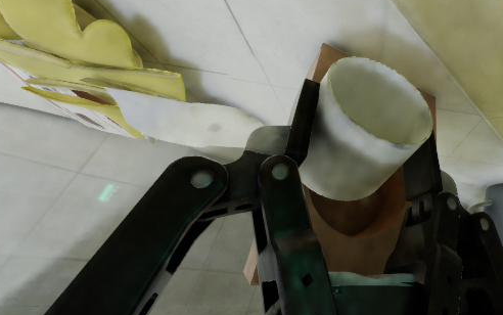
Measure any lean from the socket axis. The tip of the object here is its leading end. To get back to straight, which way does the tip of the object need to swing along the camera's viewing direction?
Away from the camera
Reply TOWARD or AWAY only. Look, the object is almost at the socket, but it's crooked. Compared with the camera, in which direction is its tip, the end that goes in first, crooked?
TOWARD
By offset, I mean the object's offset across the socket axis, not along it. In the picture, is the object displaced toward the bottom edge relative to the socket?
No
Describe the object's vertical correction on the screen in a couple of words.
Move it down
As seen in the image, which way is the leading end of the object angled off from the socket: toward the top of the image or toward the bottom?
bottom
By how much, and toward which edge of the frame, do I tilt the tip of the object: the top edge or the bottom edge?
10° toward the top edge
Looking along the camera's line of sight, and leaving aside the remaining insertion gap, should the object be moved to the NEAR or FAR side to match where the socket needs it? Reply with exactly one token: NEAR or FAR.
FAR
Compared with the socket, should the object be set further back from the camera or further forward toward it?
Further back
